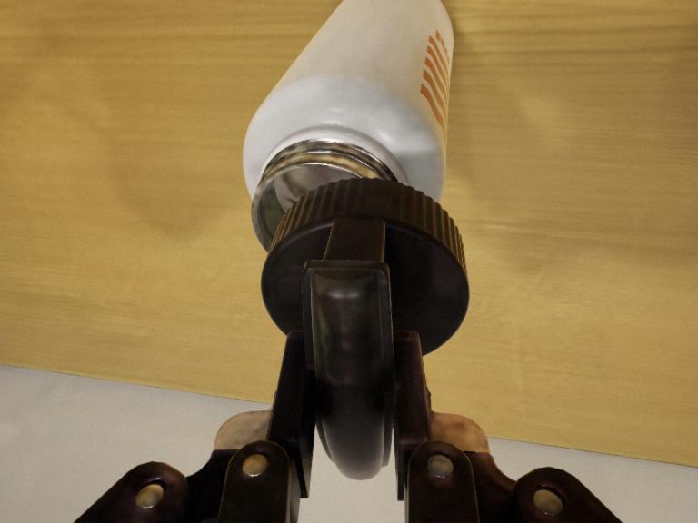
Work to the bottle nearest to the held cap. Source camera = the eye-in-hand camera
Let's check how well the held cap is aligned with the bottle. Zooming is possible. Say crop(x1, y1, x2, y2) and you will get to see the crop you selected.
crop(180, 80, 610, 510)
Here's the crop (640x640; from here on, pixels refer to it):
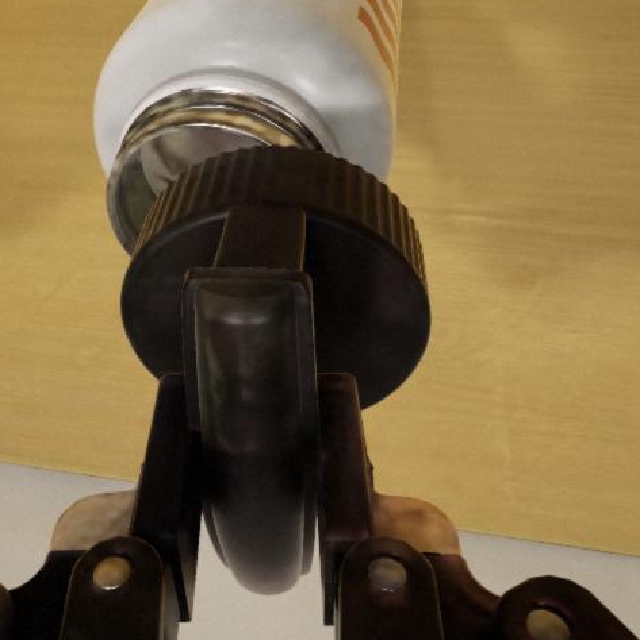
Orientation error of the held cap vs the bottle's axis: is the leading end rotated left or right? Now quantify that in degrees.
Left, 4.8 degrees
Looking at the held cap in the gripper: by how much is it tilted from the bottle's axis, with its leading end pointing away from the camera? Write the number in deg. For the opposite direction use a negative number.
+1.5
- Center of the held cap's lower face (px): (279, 264)
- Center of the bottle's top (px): (213, 222)
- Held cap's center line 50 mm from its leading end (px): (261, 434)
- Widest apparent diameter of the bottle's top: 226 px
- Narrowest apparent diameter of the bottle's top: 174 px
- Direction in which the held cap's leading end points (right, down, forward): [0.10, -0.65, 0.76]
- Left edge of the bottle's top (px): (104, 188)
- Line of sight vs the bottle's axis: 39.4 degrees
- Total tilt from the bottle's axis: 5.1 degrees
